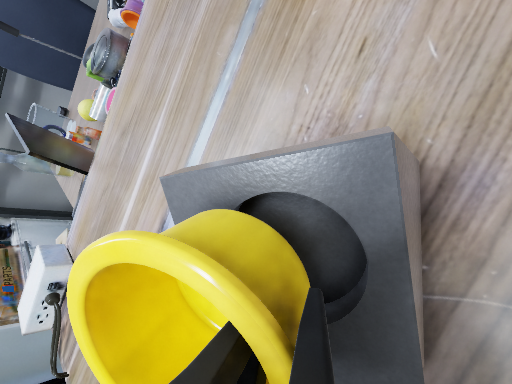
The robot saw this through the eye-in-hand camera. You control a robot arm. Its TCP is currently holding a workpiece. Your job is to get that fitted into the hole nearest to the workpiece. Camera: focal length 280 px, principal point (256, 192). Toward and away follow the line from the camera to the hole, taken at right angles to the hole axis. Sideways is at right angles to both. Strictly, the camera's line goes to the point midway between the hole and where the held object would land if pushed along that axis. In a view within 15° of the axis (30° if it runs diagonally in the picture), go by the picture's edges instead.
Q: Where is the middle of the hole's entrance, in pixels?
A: (286, 264)
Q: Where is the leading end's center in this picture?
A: (237, 278)
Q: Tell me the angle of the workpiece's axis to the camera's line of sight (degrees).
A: 45
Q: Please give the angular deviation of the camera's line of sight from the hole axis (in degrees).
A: 35
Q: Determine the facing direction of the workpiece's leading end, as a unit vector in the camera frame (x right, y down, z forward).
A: [0.40, -0.31, 0.86]
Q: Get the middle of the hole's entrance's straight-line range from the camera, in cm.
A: 13.4 cm
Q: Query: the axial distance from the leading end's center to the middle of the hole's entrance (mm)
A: 13.9
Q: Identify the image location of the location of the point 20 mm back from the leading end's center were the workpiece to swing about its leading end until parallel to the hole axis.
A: (215, 308)
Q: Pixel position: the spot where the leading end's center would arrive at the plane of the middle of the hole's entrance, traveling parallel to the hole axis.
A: (248, 261)
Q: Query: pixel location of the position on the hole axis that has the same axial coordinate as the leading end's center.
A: (278, 281)
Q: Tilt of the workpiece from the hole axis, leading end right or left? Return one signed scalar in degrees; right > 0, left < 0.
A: 3
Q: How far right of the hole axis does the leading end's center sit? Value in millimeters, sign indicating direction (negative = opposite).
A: -15.6
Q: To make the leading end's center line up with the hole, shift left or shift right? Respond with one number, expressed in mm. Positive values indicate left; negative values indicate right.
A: -15.6
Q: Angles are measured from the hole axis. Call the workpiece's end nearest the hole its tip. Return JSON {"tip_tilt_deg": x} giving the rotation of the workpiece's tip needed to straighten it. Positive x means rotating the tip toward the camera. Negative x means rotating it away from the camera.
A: {"tip_tilt_deg": -2}
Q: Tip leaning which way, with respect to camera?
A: Toward the camera.
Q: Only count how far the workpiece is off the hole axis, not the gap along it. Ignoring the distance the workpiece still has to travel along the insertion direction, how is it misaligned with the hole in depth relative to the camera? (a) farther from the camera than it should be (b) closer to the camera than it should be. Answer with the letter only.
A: a
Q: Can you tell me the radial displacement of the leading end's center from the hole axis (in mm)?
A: 19.0
